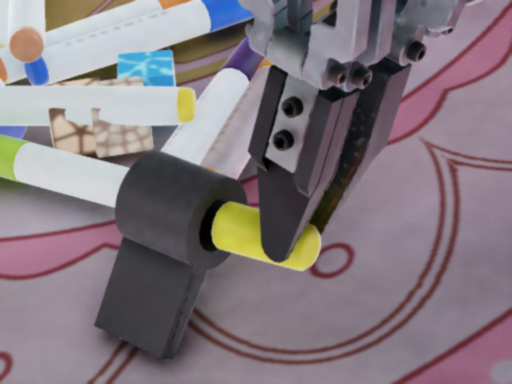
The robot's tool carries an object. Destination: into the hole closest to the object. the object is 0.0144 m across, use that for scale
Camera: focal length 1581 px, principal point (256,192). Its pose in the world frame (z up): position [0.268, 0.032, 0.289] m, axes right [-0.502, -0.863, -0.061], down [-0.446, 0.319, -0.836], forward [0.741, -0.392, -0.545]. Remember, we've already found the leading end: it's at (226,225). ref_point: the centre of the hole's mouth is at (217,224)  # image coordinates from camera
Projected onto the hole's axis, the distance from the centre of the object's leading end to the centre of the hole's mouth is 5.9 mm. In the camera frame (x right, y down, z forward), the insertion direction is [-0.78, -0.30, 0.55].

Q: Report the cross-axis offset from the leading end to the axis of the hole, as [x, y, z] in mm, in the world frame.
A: [1.0, -2.5, -3.5]
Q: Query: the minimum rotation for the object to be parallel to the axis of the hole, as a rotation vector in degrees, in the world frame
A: [1, -4, -3]
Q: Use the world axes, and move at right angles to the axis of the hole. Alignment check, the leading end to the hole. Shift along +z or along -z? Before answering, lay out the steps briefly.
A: Move down in the image ≈ 0.7 mm, along [-0.25, 0.63, -0.74]
Move farther from the camera ≈ 4.4 mm, along [0.27, -0.69, -0.67]
z: 0.7 × -0.74 + 4.4 × -0.67 = -3.5 mm
Answer: -z
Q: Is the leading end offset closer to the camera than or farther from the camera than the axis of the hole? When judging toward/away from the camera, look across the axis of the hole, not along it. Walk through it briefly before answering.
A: Leading end at (226,225), hole at (217,224)
Gap along the axis ≈ 5.9 mm
Pushed straight in, it lands at (210,219)
Its miss has a component of 8.5 px closer to the camera
Scale that way ≈ 1.94 px/mm
Offset = 8.5 / 1.94 = 4.4 mm
Answer: Closer
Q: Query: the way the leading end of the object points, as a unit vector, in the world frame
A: [0.91, 0.42, -0.07]
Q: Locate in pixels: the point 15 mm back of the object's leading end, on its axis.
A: (269,237)
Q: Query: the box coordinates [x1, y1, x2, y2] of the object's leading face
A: [211, 201, 241, 249]
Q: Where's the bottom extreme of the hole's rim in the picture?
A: (206,251)
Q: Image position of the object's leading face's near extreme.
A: (213,220)
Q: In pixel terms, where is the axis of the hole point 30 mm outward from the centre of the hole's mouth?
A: (300,258)
